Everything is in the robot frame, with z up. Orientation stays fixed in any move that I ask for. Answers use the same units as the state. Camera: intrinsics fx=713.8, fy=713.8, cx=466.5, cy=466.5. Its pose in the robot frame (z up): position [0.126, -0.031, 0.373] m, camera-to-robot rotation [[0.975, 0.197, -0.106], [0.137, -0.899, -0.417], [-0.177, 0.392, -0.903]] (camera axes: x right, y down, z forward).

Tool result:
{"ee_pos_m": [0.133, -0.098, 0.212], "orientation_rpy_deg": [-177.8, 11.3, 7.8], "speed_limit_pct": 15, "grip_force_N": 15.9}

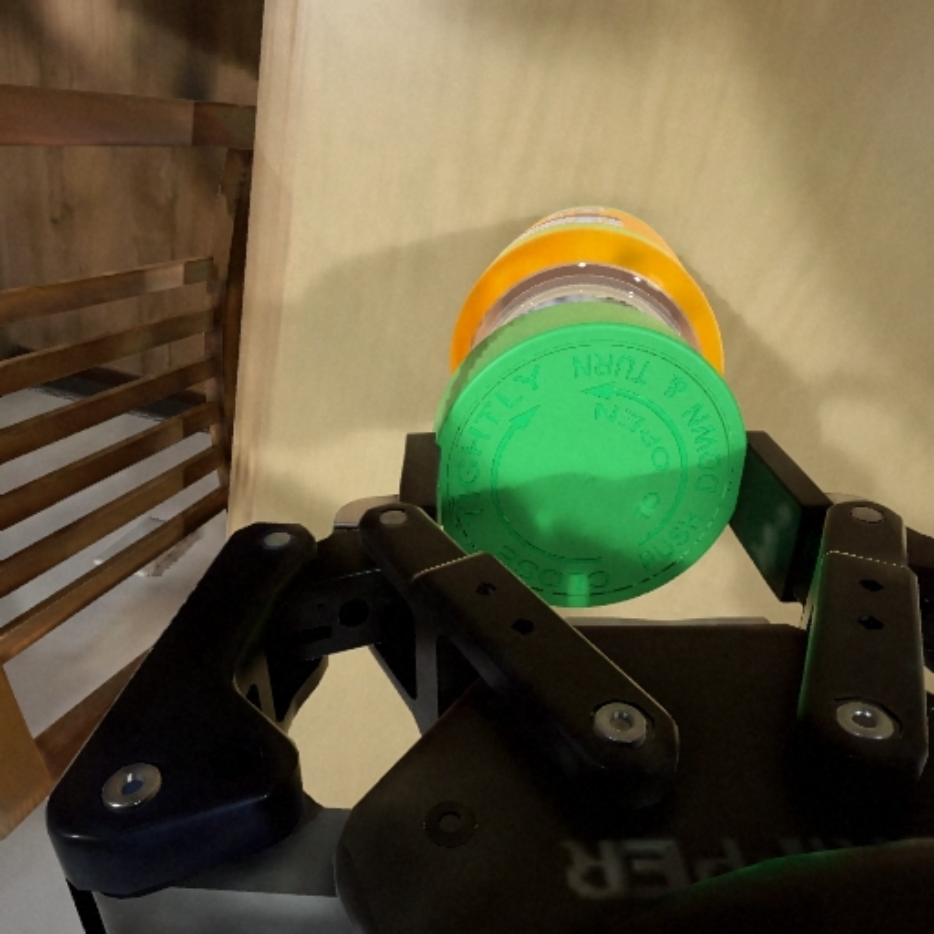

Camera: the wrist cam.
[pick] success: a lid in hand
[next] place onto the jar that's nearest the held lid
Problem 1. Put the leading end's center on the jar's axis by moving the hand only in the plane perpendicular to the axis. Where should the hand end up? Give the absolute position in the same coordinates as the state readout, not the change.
[0.133, -0.098, 0.212]
